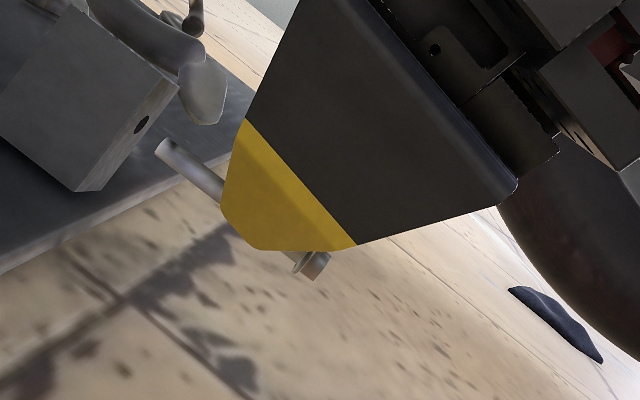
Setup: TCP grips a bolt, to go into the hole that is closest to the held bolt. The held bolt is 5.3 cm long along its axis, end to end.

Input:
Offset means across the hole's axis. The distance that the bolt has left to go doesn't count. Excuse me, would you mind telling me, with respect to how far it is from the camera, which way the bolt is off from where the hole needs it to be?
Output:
Too near the camera
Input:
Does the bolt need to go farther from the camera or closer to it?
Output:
Farther from the camera, by 7.7 mm.
